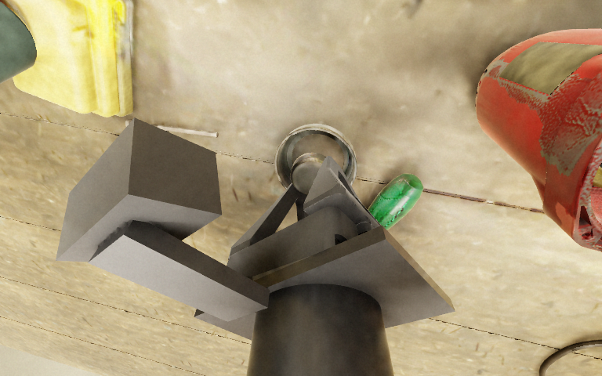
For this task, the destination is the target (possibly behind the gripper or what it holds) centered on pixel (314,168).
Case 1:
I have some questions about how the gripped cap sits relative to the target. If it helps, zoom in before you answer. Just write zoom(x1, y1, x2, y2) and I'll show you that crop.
zoom(240, 110, 370, 240)
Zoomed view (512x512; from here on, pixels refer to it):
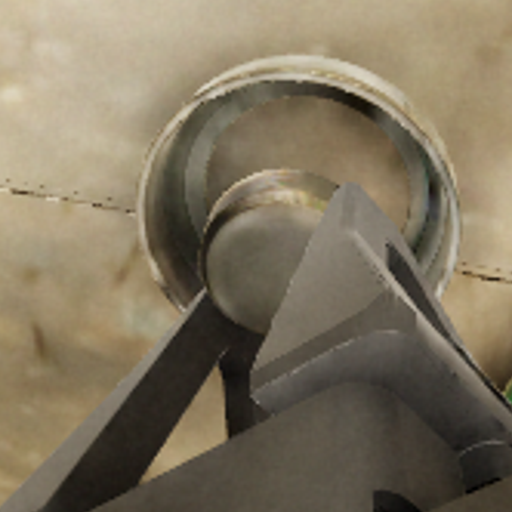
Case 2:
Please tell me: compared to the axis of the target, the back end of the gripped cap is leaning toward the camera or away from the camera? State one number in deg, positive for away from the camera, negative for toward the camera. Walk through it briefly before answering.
If it were straight, the gripped cap would be seen about 29° from end-on
It's seen about 32° from end-on
Its back end leans 32 - 29 = 3° away from the camera, so its leading end points toward the camera
Answer: 3
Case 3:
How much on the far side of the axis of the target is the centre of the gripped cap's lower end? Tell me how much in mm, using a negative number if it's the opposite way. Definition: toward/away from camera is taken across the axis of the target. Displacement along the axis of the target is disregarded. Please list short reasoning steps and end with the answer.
Leading end at (289, 242), target at (293, 230)
Gap along the axis ≈ 2.6 mm
Pushed straight in, it lands at (291, 236)
Its miss has a component of 5.6 px away from the camera
Scale that way ≈ 4.63 px/mm
Offset = 5.6 / 4.63 = 1.2 mm
Answer: 1.2
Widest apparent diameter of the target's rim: 309 px
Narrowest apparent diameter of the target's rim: 274 px
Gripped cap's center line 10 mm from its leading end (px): (283, 271)
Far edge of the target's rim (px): (251, 351)
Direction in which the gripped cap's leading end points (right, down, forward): [0.13, -0.57, 0.81]
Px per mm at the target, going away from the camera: 4.6
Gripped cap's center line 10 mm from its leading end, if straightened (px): (280, 267)
